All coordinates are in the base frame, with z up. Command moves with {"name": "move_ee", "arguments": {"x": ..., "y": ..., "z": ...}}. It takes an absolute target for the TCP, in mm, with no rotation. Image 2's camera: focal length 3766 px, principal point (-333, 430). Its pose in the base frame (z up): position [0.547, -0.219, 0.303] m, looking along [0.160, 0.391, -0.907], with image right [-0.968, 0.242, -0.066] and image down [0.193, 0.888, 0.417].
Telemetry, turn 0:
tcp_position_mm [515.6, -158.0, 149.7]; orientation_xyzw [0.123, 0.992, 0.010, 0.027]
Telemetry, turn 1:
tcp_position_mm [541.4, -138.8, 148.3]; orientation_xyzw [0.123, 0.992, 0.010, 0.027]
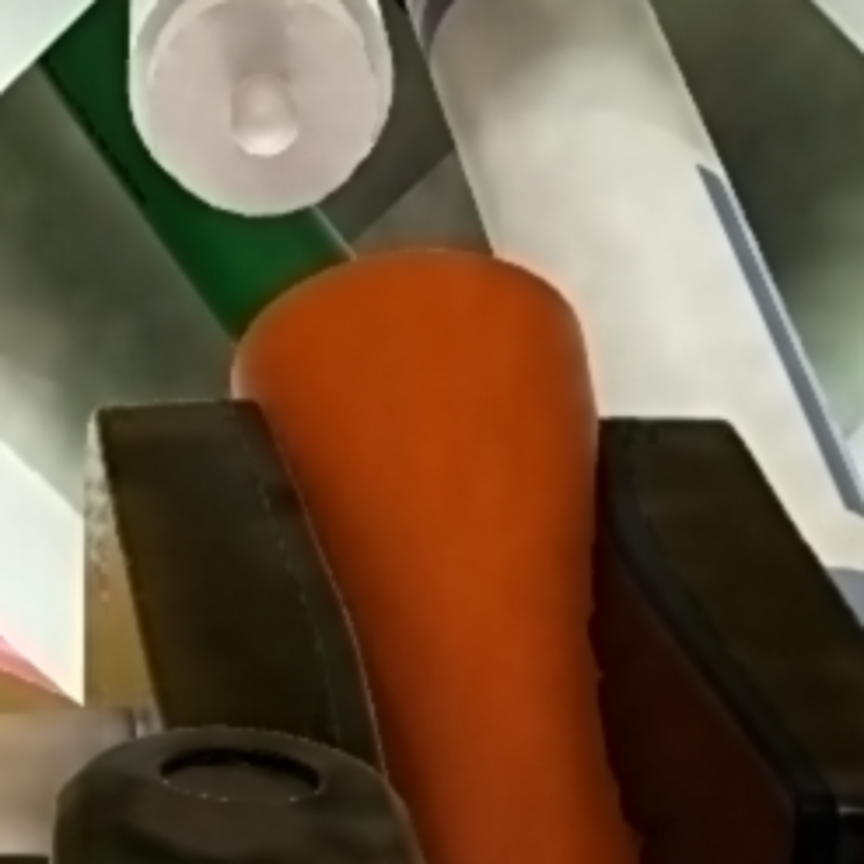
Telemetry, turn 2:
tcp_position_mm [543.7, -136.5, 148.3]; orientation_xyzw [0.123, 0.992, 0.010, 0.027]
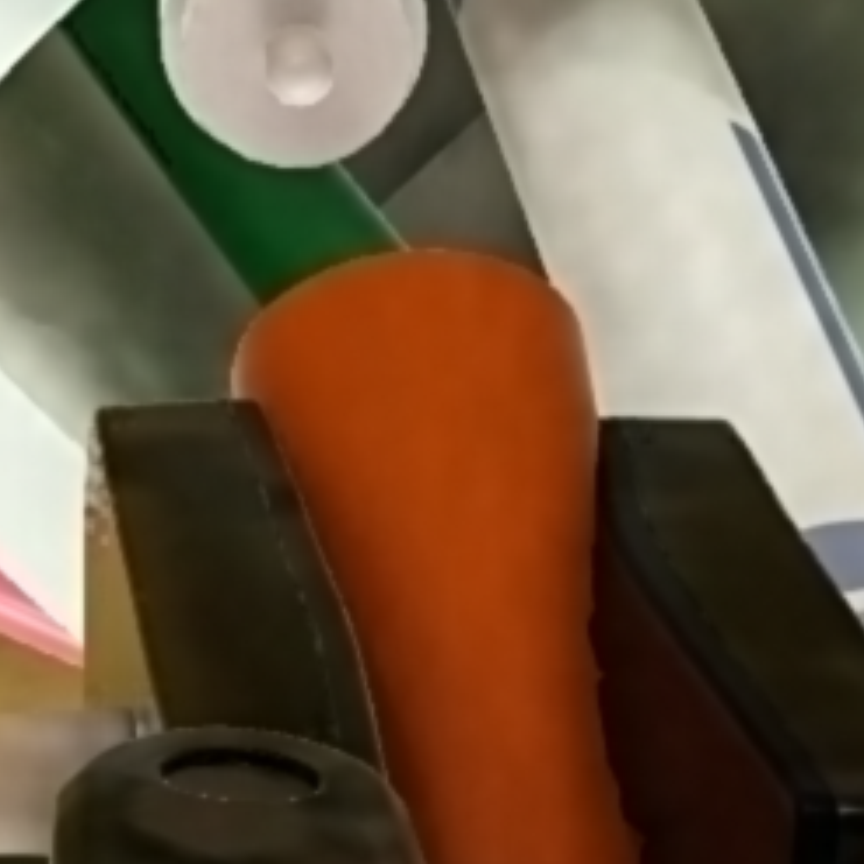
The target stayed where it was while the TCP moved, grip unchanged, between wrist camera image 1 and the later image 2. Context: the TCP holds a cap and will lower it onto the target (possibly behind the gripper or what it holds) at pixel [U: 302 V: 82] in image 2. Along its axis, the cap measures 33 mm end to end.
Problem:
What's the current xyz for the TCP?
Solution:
[543.7, -136.5, 148.3]
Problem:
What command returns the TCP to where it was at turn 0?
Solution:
{"name": "move_ee", "arguments": {"x": 515.6, "y": -158.0, "z": 149.7}}
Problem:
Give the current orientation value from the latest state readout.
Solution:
[0.123, 0.992, 0.010, 0.027]
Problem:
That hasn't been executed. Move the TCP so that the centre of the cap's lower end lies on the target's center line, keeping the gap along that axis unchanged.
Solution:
{"name": "move_ee", "arguments": {"x": 545.4, "y": -141.4, "z": 148.3}}
